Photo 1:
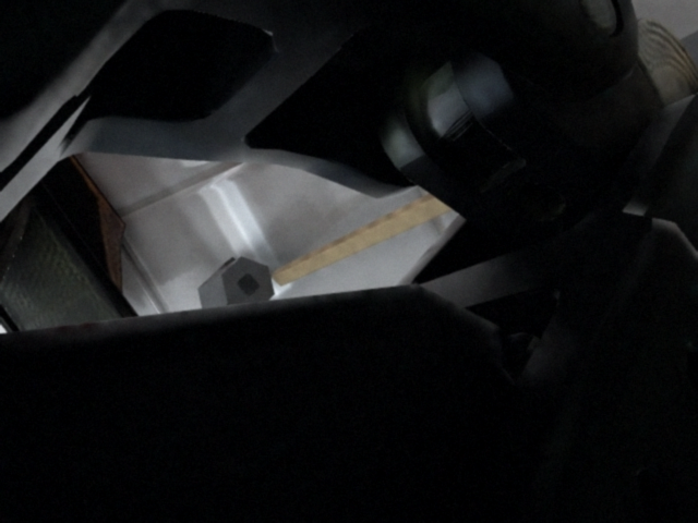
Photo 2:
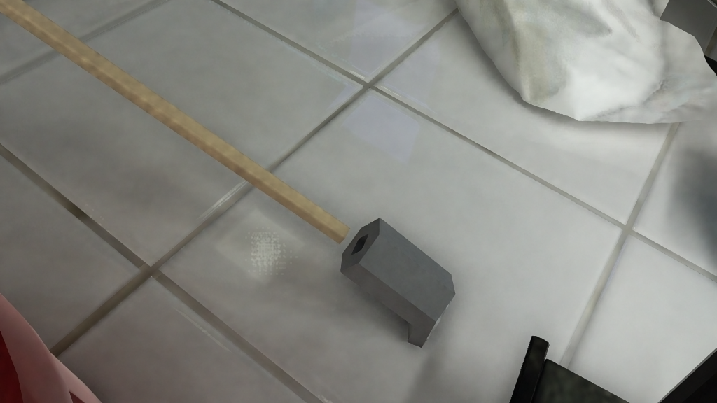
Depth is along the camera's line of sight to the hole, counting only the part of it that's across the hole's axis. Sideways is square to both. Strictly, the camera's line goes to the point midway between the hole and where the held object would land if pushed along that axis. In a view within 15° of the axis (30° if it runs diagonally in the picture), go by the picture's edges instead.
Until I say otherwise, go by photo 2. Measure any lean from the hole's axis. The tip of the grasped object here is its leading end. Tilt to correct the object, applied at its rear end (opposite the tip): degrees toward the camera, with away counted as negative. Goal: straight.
9°
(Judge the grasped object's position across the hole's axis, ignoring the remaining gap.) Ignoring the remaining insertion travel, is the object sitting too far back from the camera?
Yes.
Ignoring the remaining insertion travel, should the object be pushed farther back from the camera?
No.
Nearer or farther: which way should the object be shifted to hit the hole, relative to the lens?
Nearer
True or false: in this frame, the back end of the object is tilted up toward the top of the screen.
False
